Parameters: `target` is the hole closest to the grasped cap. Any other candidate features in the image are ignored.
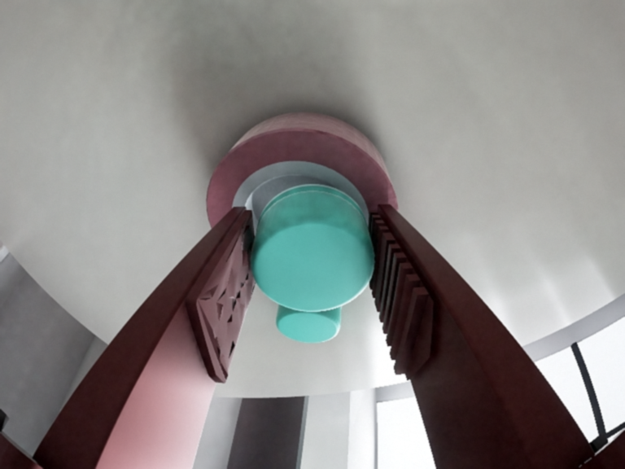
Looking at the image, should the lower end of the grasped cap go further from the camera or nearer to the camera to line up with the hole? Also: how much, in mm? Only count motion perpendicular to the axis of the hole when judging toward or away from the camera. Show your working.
Leading end at [312, 235], hole at [298, 225]
Gap along the axis ≈ 4.5 mm
Pushed straight in, it lands at [313, 226]
Its miss has a component of 1.8 px nearer to the camera
Scale that way ≈ 2.51 px/mm
Offset = 1.8 / 2.51 = 0.7 mm
Answer: 0.7 mm further

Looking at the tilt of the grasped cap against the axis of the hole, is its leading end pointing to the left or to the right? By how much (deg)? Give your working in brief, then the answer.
Leading end at [312, 235]
10 mm back along its center line: [312, 255]
If it were straight, that would be at [309, 258]
The difference has a component of 2.6 px to the right
At about 3.66 px/mm, that's 2.6 / 3.66 = 0.7 mm
Its tail end leans asin(0.7 / 10) = 4° that way, so its leading end points to the left
Answer: 4 deg left

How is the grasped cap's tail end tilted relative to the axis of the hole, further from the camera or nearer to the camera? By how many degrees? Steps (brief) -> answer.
Leading end at [312, 235]
10 mm back along its center line: [312, 255]
If it were straight, that would be at [309, 258]
The difference has a component of 3.1 px nearer to the camera
At about 2.63 px/mm, that's 3.1 / 2.63 = 1.2 mm
Its tail end leans asin(1.2 / 10) = 7° that way, so its leading end points further from the camera
Answer: 7 deg nearer

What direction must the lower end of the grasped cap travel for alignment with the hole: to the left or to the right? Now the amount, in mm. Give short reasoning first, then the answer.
Leading end at [312, 235], hole at [298, 225]
Gap along the axis ≈ 4.5 mm
Pushed straight in, it lands at [313, 226]
Its miss has a component of 14.5 px to the right
Scale that way ≈ 3.17 px/mm
Offset = 14.5 / 3.17 = 4.6 mm
Answer: 4.6 mm left
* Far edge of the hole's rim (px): [293, 264]
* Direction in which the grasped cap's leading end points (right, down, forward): [-0.01, -0.55, 0.84]
